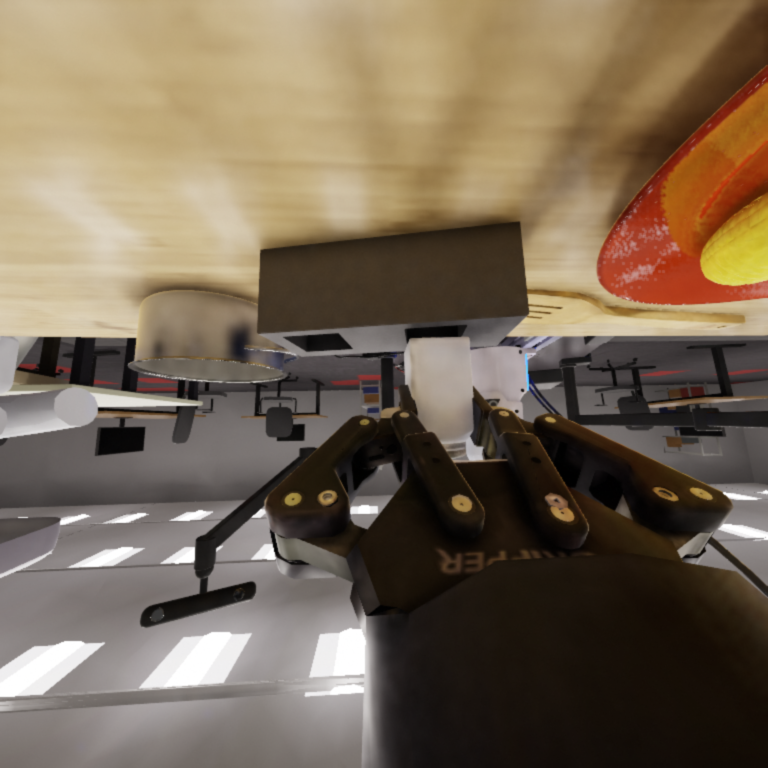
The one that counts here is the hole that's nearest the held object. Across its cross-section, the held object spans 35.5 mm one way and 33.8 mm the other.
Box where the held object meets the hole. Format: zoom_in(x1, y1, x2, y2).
zoom_in(340, 290, 520, 470)
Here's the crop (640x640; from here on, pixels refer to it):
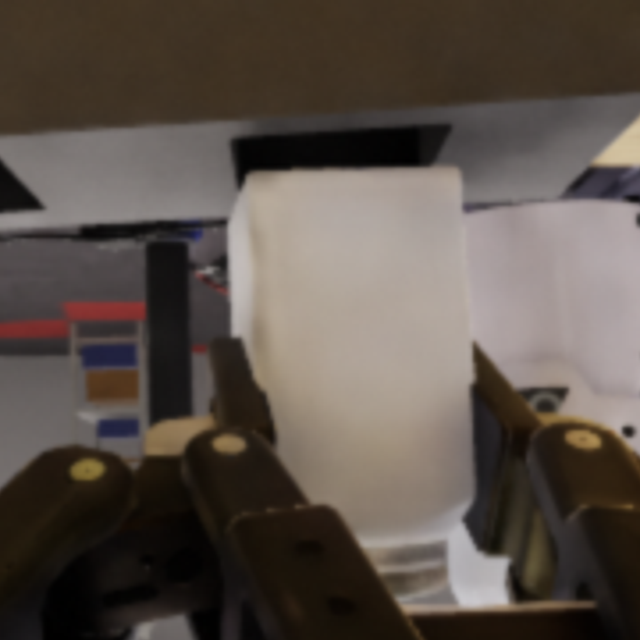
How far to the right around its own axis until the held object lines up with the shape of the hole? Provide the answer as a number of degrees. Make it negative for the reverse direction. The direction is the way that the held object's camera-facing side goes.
-8
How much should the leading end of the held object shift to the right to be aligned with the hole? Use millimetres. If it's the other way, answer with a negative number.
0.6
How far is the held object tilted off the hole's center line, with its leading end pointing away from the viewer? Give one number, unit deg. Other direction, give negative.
-1
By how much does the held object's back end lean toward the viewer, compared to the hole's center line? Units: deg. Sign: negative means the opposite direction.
-1
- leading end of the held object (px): [332, 196]
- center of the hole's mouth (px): [334, 165]
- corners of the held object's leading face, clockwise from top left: [246, 169], [461, 164], [401, 218], [226, 223]
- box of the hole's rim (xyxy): [228, 122, 455, 199]
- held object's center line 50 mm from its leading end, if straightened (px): [346, 486]
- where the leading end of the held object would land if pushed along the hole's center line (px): [330, 168]
